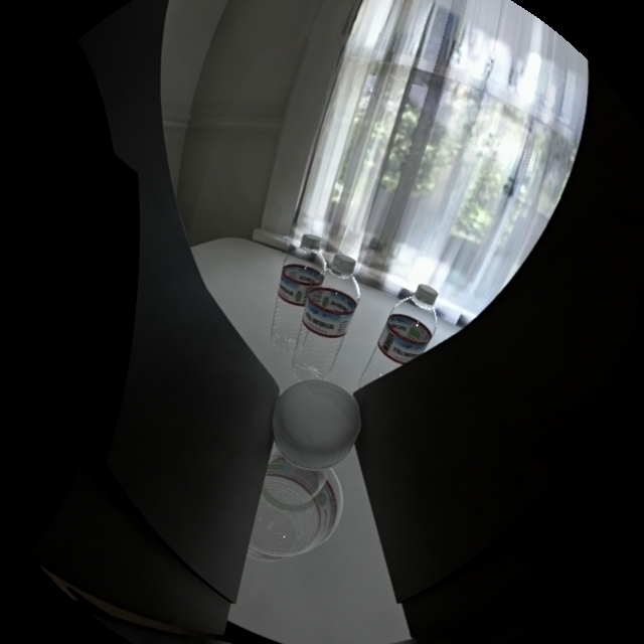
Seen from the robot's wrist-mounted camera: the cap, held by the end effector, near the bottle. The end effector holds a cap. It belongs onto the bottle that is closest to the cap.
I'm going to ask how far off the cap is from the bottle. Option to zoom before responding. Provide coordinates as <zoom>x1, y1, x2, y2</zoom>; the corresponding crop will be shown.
<zoom>180, 340, 370, 530</zoom>
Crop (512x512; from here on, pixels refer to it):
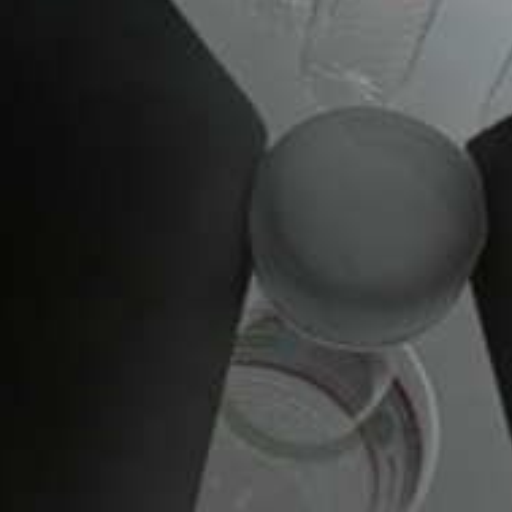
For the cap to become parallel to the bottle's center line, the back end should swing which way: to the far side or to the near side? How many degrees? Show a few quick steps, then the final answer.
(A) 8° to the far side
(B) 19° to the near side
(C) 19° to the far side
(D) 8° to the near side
If it were straight, the cap would be seen about 34° from end-on
It's seen about 26° from end-on
Its back end leans 34 - 26 = 8° to the near side, so its lower end points to the far side
Answer: A
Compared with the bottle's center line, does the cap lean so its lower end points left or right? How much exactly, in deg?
6° right
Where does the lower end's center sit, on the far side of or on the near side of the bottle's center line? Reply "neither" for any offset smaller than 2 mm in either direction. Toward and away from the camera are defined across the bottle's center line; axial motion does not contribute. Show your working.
Lower end at (361, 249), bottle at (301, 373)
Gap along the axis ≈ 29.9 mm
Pushed straight on, it lands at (319, 338)
Its miss has a component of 40.1 px to the far side
Scale that way ≈ 5.39 px/mm
Offset = 40.1 / 5.39 = 7.4 mm
Answer: far side
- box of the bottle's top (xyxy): [206, 294, 391, 460]
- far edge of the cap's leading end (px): (396, 166)
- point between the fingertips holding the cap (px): (356, 164)
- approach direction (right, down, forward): [-0.25, 0.81, 0.53]
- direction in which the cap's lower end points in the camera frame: [-0.10, 0.76, 0.64]
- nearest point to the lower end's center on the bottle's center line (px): (339, 292)
